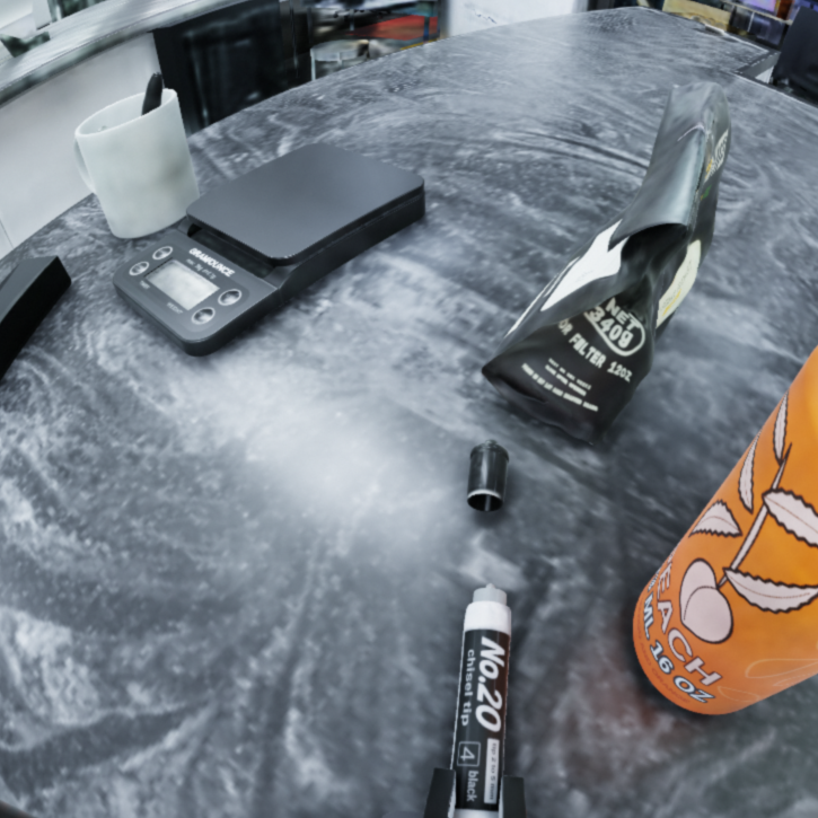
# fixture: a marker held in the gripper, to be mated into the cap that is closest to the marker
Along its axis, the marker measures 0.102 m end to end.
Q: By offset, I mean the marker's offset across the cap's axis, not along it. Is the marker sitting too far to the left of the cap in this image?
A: No
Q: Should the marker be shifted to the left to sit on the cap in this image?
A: Yes
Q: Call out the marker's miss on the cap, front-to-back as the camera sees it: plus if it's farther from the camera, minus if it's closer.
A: -2.3 mm
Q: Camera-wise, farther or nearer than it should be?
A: Nearer
